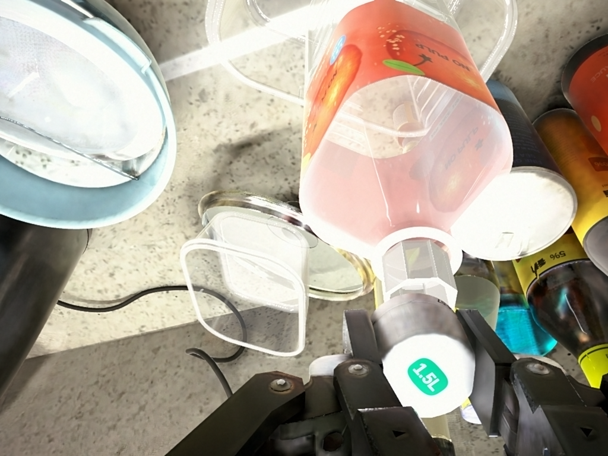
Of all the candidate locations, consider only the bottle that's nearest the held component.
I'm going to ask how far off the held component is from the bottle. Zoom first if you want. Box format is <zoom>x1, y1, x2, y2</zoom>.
<zoom>290, 240, 490, 440</zoom>
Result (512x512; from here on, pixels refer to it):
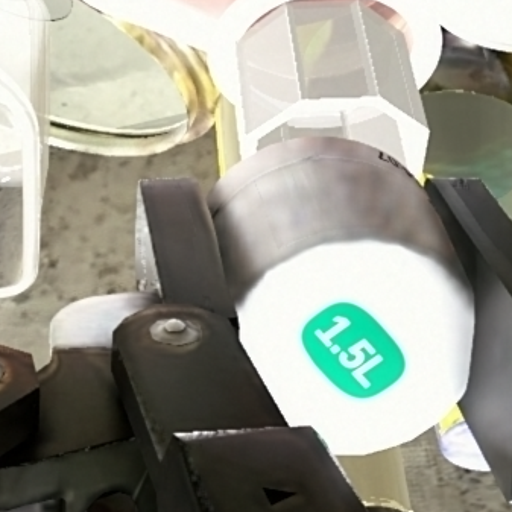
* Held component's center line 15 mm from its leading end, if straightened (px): (330, 350)

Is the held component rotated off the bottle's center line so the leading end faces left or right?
Left
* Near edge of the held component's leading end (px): (288, 137)
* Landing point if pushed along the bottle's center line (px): (300, 161)
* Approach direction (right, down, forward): [0.03, -0.68, 0.73]
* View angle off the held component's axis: 33°
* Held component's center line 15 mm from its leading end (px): (339, 312)
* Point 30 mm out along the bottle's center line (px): (370, 357)
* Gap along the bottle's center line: 13.6 mm
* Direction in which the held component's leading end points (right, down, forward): [0.00, -0.32, 0.95]
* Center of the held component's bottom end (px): (313, 245)
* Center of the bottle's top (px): (333, 157)

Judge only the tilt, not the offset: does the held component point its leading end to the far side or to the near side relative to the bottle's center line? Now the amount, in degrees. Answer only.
Far side, 23°

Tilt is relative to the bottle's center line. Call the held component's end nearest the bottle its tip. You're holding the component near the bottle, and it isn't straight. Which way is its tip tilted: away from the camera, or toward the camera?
away
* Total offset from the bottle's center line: 4.5 mm
